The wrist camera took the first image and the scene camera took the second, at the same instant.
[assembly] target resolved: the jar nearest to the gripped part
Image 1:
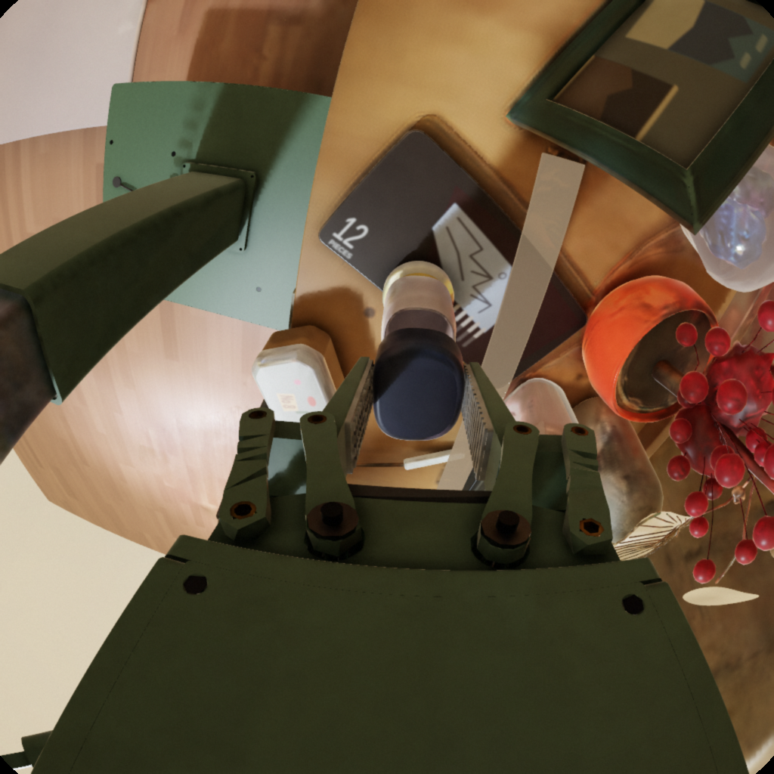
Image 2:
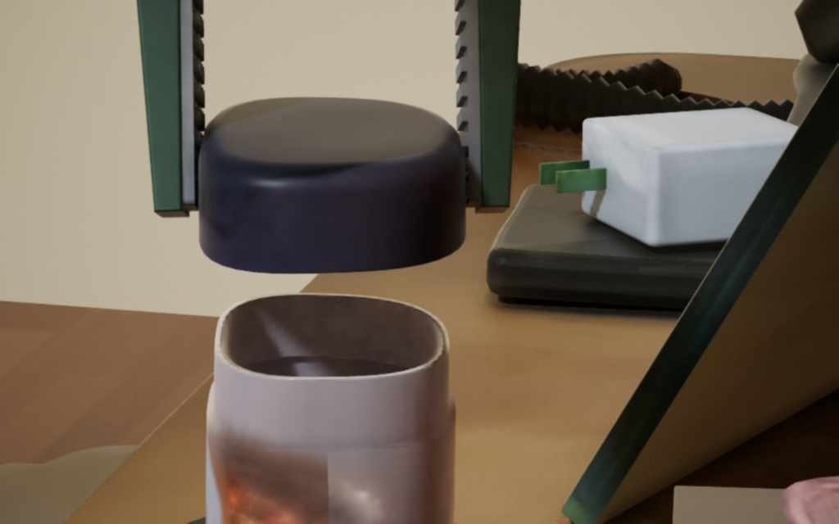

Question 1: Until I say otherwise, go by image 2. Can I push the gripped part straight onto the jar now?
No. Move the gripped part 4.2 mm farther from the camera. Then push it straight on.
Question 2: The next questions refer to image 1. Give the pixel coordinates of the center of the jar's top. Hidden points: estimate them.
[418, 351]
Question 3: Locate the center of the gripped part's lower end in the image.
[418, 379]
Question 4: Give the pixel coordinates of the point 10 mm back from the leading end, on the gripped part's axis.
[418, 391]
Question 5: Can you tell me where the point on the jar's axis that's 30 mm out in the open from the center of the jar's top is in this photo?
[419, 384]
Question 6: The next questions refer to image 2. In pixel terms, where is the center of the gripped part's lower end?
[332, 228]
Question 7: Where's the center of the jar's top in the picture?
[332, 333]
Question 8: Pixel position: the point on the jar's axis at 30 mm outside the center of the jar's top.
[333, 165]
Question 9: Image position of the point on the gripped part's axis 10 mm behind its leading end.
[333, 171]
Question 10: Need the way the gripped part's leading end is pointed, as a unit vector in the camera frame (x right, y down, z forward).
[-0.01, 0.97, 0.26]
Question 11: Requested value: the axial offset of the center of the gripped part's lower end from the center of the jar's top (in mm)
19.8
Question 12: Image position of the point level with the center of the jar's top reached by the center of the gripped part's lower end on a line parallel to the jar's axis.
[332, 339]
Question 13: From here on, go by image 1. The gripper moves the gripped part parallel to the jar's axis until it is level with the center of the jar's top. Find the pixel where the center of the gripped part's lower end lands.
[418, 357]
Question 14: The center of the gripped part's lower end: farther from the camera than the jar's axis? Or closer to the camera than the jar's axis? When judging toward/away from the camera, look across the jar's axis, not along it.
Farther
